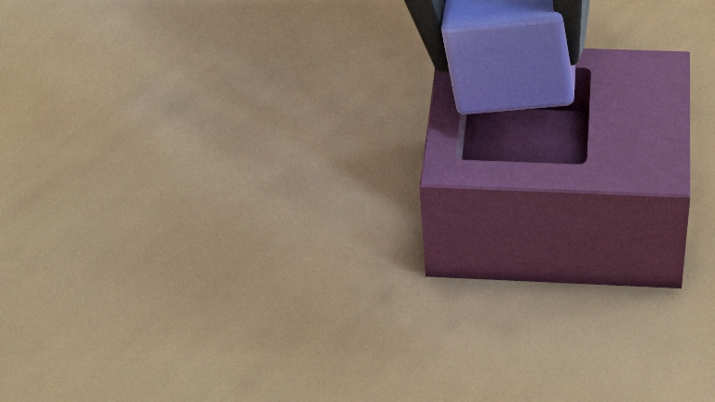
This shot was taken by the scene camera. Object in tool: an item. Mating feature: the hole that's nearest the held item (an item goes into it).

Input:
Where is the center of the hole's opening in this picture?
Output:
(524, 112)

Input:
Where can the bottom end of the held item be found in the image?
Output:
(518, 77)

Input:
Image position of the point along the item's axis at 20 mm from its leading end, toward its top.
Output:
(507, 8)

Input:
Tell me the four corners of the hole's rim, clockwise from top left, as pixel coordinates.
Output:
(465, 64), (591, 67), (586, 164), (455, 159)

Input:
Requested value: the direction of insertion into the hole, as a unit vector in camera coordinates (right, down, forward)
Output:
[0.07, 0.67, 0.74]

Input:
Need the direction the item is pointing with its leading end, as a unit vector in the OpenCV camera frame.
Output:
[0.19, 0.78, 0.59]

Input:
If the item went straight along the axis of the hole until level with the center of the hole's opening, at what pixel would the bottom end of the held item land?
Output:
(518, 100)

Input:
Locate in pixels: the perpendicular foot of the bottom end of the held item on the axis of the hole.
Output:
(524, 89)

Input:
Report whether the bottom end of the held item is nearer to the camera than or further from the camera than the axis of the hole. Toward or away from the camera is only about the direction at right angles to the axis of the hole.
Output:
further

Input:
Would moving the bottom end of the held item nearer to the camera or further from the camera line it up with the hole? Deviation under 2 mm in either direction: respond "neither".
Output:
nearer

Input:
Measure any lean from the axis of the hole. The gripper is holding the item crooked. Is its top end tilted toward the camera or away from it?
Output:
away

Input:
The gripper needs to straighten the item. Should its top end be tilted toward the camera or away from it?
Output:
toward

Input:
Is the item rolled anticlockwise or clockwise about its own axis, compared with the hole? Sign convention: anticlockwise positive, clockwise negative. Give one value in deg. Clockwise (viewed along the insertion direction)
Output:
+1

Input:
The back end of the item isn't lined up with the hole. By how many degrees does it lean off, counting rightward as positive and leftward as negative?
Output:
-7°

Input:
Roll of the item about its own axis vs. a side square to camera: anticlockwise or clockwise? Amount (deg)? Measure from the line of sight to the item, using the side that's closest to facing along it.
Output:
clockwise, 8°
